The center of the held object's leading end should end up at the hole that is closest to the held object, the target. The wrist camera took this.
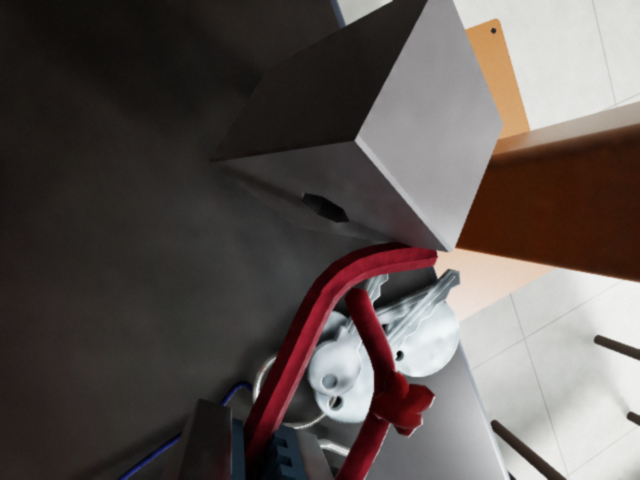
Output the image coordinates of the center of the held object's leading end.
(329, 279)

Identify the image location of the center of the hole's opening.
(324, 208)

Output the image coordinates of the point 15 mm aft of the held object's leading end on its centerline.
(291, 359)

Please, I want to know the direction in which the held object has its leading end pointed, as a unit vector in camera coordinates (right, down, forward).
[0.43, -0.89, 0.14]

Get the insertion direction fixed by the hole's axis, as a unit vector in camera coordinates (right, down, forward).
[0.44, -0.87, 0.23]

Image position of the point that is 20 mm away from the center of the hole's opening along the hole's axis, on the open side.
(274, 306)

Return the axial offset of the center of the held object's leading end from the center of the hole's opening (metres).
0.012 m

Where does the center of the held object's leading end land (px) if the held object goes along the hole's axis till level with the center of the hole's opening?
(356, 223)

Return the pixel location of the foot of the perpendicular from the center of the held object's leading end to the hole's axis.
(296, 263)

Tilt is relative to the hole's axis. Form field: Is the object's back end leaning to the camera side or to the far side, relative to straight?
The back end leans 5° to the far side.

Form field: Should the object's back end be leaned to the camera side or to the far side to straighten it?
The back end should be leaned 5° to the camera side.

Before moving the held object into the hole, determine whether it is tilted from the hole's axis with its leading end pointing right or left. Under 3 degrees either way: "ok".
ok

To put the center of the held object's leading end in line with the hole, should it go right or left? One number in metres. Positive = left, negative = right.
0.007
